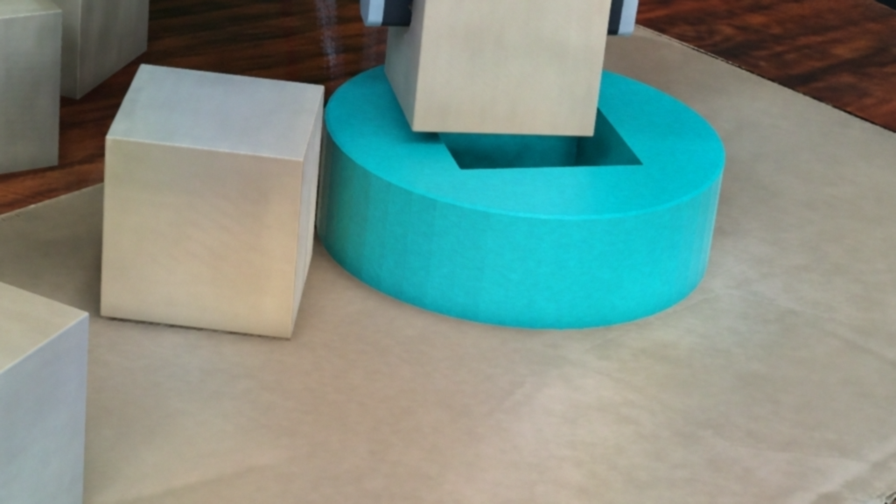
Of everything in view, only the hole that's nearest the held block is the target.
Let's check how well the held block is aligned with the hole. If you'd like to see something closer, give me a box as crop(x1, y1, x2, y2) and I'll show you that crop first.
crop(270, 0, 750, 480)
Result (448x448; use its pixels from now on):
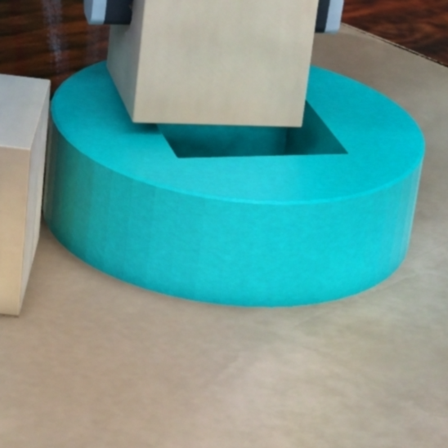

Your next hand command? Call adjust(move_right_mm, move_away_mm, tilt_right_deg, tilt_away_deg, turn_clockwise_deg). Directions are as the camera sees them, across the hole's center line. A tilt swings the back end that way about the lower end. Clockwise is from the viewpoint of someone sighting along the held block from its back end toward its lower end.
adjust(14.0, -7.4, 0, -4, -5)

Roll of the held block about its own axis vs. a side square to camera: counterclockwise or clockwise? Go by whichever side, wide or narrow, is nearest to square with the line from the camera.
counterclockwise
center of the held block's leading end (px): (201, 96)
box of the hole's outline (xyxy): [132, 84, 348, 158]
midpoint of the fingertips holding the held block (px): (210, 26)
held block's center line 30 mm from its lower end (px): (210, 16)
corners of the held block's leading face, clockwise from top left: (106, 67), (265, 72), (301, 128), (132, 123)
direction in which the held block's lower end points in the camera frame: [-0.10, 0.92, 0.39]
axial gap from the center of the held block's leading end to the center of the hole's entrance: 4.0 mm
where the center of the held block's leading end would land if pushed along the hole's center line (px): (200, 107)
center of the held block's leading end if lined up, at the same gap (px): (239, 109)
